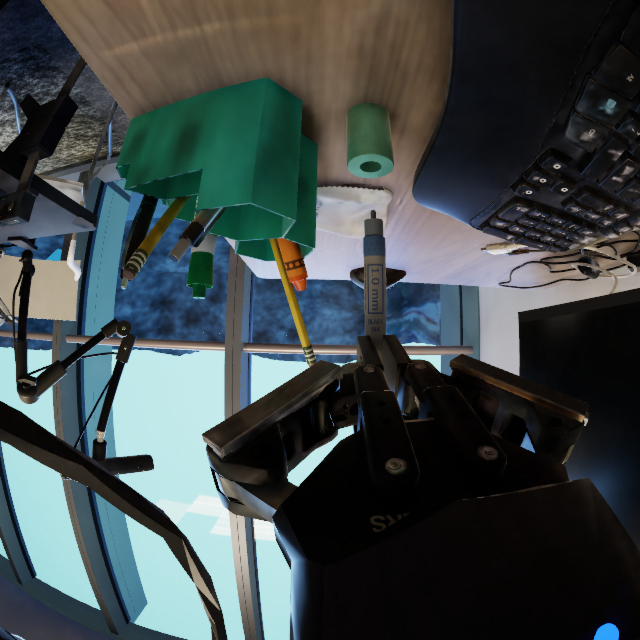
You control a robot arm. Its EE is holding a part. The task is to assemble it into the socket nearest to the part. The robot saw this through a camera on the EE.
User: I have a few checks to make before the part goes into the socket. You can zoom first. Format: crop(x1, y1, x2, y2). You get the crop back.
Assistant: crop(270, 80, 470, 280)
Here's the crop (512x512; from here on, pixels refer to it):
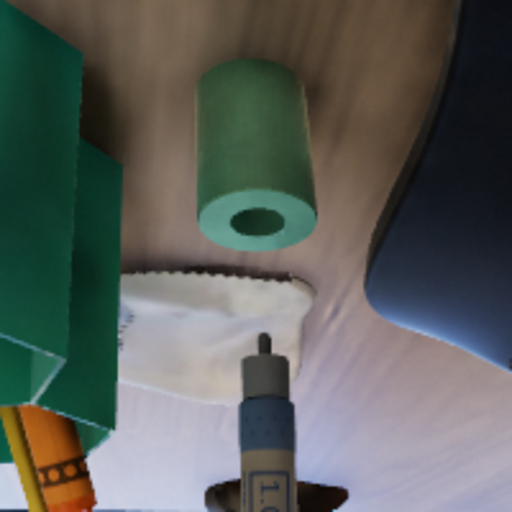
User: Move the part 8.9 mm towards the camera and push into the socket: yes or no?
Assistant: No. That move goes the wrong way. Tilt the part's rear end 6° towards the camera, pivoting on its leading end. Shift the part 8.9 mm away from the camera. Then slide it straight in.
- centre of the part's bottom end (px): (263, 332)
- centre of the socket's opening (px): (257, 222)
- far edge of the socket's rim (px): (258, 236)
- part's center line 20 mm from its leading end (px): (266, 421)
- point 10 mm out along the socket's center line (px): (259, 257)
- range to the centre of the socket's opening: 20.6 cm
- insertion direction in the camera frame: [0.02, -1.00, 0.09]
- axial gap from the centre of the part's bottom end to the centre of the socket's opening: 34.1 mm
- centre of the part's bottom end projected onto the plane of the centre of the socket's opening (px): (257, 202)
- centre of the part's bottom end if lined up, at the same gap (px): (262, 348)
